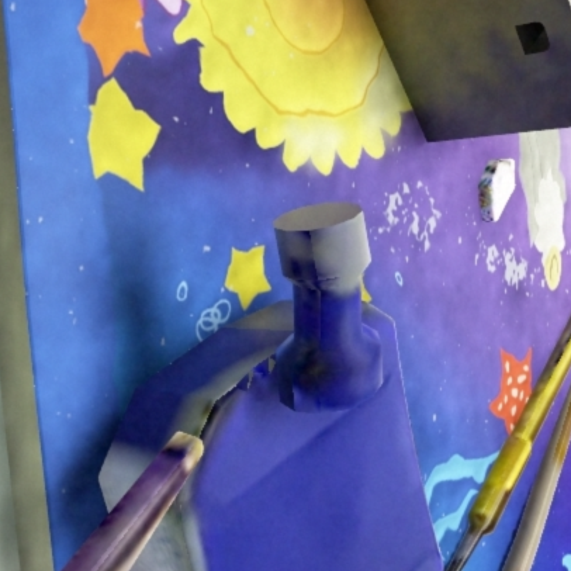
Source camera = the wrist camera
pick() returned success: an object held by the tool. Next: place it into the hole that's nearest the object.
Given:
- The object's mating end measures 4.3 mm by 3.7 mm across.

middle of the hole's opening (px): [533, 38]
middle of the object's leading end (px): [194, 438]
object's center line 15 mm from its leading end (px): [117, 547]
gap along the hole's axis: 88 mm
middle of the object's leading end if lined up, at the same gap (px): [229, 443]

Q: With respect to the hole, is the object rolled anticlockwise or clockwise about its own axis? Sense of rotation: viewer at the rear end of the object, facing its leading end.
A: clockwise

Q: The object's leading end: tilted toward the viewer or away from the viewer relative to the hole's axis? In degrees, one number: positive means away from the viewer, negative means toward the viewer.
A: 2

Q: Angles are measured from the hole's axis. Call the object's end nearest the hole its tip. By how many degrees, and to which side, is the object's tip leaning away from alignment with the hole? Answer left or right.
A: 2 degrees, left

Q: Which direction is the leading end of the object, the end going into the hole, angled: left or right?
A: left

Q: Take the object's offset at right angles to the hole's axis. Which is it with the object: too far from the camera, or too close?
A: Too far from the camera, 5 mm.
